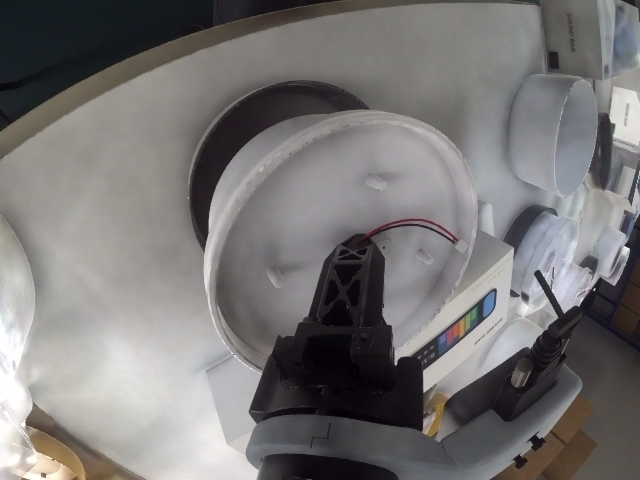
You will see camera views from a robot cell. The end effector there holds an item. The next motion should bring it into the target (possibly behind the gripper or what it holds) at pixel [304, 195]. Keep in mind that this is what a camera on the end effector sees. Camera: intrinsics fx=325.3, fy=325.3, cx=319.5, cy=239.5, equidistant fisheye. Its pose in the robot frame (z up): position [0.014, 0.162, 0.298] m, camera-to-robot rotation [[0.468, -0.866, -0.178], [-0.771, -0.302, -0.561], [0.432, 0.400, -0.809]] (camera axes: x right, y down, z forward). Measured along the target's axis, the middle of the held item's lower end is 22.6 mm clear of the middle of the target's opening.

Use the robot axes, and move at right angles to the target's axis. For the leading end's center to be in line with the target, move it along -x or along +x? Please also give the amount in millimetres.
+x, 11 mm
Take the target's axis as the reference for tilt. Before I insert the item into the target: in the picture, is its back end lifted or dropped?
Dropped
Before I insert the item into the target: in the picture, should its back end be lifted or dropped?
Lifted
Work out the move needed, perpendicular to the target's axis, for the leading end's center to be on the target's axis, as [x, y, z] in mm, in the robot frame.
[10.6, 4.8, 0.0]
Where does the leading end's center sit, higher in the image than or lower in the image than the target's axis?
Lower
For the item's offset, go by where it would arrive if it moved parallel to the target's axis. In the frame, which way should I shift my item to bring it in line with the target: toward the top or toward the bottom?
top
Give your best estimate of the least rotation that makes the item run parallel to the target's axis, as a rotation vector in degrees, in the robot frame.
[1, 3, 0]
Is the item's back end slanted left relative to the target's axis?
Yes
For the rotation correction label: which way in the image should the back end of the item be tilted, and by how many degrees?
Right, 2°
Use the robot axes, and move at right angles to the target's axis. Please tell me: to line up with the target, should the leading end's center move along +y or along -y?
+y
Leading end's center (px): [315, 220]
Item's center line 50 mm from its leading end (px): [347, 253]
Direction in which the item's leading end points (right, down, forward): [-0.40, -0.44, 0.81]
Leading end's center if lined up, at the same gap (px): [316, 205]
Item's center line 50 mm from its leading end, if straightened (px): [350, 249]
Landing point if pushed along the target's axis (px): [302, 210]
